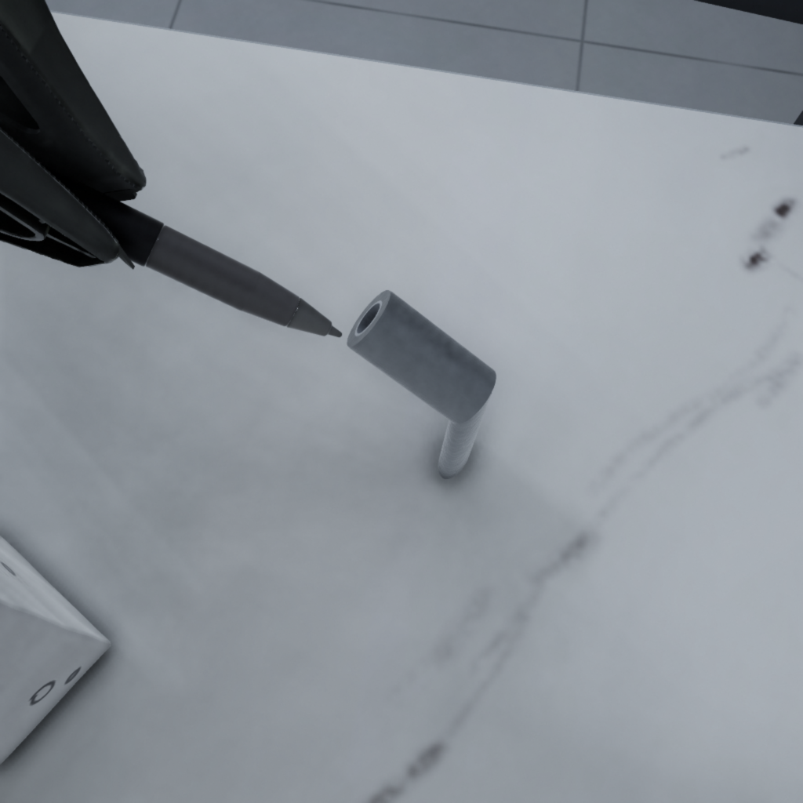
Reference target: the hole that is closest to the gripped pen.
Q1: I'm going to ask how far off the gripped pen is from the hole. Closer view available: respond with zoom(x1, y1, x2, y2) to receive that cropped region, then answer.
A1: zoom(190, 220, 440, 470)
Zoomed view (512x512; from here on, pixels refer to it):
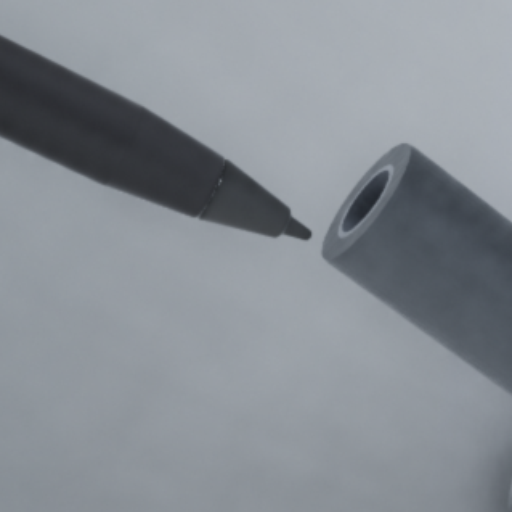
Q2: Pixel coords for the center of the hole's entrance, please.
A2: (365, 201)
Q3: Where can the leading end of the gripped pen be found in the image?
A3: (311, 237)
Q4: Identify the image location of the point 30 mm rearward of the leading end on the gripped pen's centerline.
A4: (50, 110)
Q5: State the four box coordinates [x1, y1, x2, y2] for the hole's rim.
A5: [342, 170, 389, 232]
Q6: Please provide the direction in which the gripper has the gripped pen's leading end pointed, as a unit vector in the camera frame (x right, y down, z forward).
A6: [0.86, 0.40, 0.31]
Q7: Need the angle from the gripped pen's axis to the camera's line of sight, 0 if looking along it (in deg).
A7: 78 degrees
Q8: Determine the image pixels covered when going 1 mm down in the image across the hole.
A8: 9.3
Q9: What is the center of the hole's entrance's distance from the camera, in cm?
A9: 18.4 cm
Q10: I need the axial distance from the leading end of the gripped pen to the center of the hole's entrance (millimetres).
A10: 2.8 mm
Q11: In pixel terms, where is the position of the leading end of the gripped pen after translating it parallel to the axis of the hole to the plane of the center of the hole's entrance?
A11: (331, 251)
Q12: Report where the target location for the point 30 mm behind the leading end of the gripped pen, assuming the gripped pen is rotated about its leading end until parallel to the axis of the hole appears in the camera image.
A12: (76, 66)
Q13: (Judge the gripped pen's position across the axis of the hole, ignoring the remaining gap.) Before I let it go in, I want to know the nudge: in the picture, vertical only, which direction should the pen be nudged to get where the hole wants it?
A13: Up
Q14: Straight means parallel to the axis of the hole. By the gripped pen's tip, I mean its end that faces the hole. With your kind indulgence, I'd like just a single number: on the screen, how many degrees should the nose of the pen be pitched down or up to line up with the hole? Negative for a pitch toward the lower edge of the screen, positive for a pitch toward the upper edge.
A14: -10°
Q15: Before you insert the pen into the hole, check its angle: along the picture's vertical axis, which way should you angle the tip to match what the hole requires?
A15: Down
